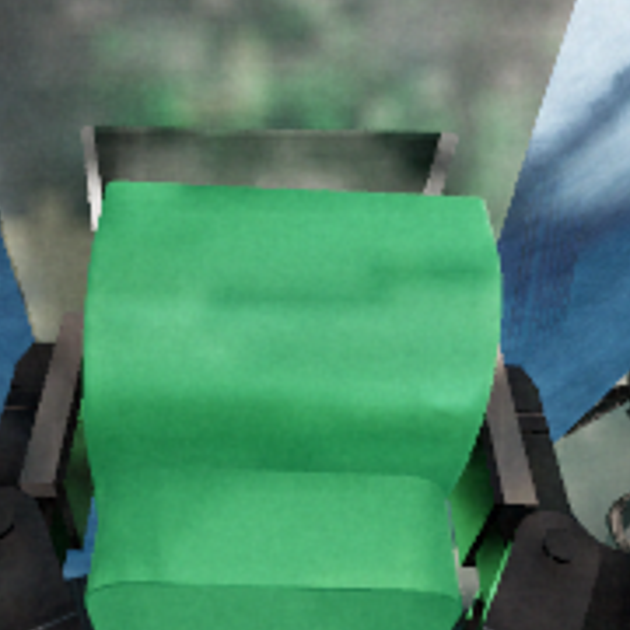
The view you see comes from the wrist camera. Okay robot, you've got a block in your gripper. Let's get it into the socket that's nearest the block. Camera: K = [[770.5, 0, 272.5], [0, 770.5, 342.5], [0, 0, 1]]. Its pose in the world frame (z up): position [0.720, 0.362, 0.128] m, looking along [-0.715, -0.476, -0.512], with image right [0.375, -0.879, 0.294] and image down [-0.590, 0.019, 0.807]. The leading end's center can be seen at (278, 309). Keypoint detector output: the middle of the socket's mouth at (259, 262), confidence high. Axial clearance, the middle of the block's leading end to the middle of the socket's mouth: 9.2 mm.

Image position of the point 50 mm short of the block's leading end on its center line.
(277, 538)

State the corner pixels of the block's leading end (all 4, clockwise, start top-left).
(90, 176), (483, 193), (415, 406), (125, 396)

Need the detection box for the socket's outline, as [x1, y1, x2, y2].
[63, 125, 458, 361]

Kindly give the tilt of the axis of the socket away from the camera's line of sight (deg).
43°

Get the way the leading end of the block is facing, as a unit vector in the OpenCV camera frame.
[0.01, -0.76, 0.65]

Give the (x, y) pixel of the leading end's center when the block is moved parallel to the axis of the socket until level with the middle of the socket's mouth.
(277, 277)

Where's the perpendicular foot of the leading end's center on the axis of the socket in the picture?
(259, 294)

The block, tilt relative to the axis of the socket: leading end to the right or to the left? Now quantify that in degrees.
Right, 1°

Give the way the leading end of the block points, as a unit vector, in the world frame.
[-0.02, -0.33, -0.94]

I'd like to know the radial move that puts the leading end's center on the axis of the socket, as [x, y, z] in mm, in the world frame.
[2.8, 4.9, -1.7]

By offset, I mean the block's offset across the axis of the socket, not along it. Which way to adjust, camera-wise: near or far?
Near.

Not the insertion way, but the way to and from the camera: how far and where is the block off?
4 mm too far from the camera

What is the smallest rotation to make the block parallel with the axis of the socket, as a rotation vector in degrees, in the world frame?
[1, 0, 0]

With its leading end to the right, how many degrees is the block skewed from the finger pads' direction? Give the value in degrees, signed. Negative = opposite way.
0

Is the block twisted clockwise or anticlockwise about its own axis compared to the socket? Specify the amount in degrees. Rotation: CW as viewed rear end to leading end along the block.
Clockwise, 1°

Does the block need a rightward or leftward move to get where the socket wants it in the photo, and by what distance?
Leftward, 4 mm
